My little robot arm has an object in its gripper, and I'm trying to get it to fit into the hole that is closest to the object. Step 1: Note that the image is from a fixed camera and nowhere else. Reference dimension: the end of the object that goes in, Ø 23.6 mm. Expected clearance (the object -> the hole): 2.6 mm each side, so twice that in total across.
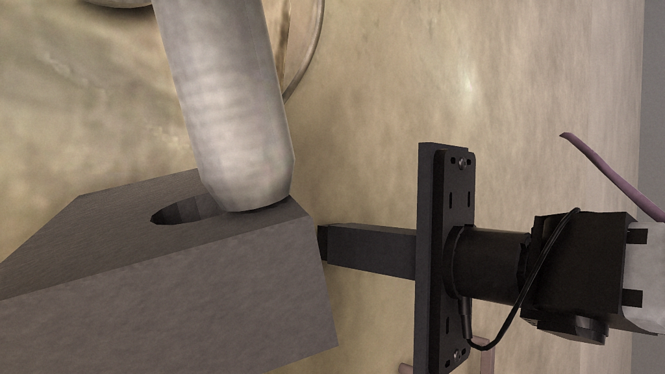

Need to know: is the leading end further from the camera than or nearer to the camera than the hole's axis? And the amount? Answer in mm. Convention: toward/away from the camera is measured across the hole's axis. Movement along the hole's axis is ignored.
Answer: nearer, 12.5 mm

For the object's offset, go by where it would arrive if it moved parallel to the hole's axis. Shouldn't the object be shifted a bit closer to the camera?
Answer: No
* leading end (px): (256, 199)
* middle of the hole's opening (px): (205, 204)
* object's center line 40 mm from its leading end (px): (216, 36)
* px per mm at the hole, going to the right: 3.8
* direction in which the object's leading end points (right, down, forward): [0.18, 0.95, 0.26]
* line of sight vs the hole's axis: 76.4°
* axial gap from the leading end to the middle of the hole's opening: 1.2 mm
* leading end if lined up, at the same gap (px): (203, 200)
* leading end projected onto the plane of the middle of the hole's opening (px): (257, 203)
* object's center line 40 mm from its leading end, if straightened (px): (217, 36)
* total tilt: 0.3°
